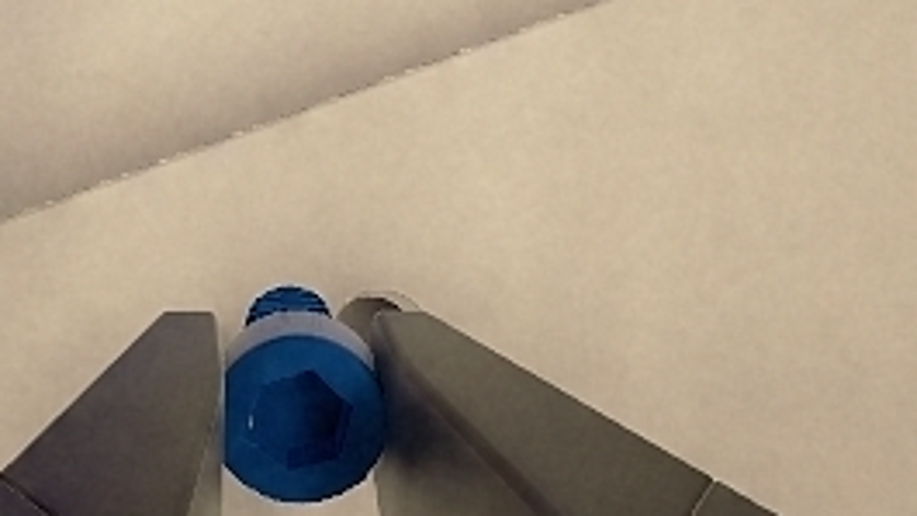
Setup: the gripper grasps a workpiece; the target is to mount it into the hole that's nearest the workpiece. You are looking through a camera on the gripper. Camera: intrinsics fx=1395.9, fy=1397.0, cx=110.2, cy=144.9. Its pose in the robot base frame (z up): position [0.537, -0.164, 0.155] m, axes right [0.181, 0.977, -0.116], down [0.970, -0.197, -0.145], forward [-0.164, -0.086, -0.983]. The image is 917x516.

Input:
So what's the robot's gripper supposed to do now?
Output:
Swing the workpiece's tail end 15° toward the top of the picture, pivoting on its leading end. Move the workpiece 8.6 mm right and 1.0 mm toward the bottom of the picture. Then slide it straight in.
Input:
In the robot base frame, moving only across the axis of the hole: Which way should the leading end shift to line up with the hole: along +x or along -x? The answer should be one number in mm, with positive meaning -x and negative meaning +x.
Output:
-2.5
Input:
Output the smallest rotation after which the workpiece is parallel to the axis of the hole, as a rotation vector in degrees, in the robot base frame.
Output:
[-2, -15, 0]
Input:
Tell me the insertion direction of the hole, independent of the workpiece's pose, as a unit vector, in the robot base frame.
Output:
[0.00, 0.00, -1.00]
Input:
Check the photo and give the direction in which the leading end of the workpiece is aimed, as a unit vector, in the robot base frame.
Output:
[-0.25, 0.03, -0.97]
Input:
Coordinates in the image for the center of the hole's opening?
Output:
(380, 339)
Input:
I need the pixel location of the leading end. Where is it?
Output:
(289, 328)
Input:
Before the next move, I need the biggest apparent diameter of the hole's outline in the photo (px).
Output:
100
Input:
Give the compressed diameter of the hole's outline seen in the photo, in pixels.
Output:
97
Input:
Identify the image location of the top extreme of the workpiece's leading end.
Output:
(288, 283)
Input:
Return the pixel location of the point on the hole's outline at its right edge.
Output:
(431, 339)
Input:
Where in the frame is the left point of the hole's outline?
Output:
(331, 339)
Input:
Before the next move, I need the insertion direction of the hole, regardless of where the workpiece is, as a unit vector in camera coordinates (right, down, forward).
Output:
[0.12, 0.14, 0.98]
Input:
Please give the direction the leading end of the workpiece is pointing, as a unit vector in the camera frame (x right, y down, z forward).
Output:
[0.09, -0.11, 0.99]
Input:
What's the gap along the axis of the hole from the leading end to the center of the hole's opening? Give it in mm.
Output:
Unclear from nearly end-on: roughly 0 to 9 mm. A look from the side would settle it.
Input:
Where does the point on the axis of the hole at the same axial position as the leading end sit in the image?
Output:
(384, 339)
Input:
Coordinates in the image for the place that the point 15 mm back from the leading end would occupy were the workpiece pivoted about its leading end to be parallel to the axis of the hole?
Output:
(291, 325)
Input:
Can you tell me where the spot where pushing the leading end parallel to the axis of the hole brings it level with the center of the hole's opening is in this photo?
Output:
(288, 329)
